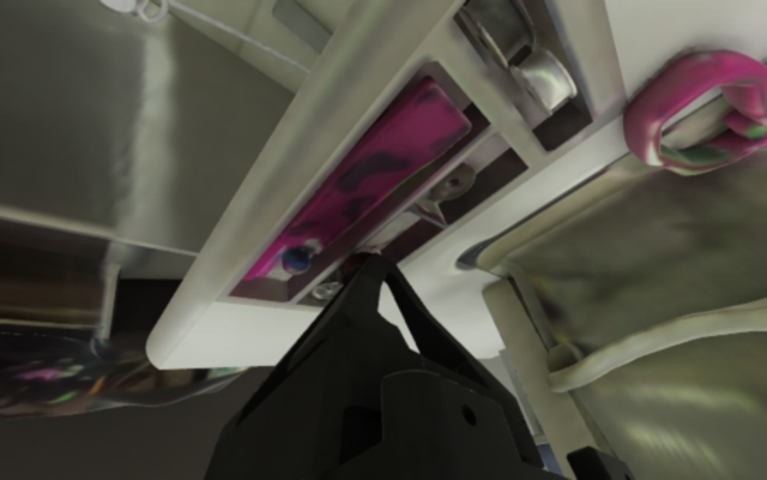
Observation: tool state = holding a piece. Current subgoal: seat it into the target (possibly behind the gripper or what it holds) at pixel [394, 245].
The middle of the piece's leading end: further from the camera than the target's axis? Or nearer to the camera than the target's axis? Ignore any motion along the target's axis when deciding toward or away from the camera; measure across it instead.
Further

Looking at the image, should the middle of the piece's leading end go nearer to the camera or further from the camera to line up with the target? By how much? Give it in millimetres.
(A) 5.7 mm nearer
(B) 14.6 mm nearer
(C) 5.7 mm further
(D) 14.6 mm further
A

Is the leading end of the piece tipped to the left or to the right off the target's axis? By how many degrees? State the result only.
1.6° left

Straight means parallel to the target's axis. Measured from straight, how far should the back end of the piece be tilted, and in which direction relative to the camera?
12.3°, away from the camera

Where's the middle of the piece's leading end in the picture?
(361, 266)

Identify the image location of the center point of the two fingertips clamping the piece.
(370, 274)

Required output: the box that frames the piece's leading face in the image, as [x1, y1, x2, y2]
[341, 251, 380, 279]

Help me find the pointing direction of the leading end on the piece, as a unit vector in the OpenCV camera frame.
[-0.21, -0.66, 0.72]

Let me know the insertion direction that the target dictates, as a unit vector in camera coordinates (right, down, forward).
[-0.21, -0.80, 0.56]

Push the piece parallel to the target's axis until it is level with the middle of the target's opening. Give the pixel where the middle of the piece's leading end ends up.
(359, 259)

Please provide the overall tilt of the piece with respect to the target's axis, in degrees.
12.4
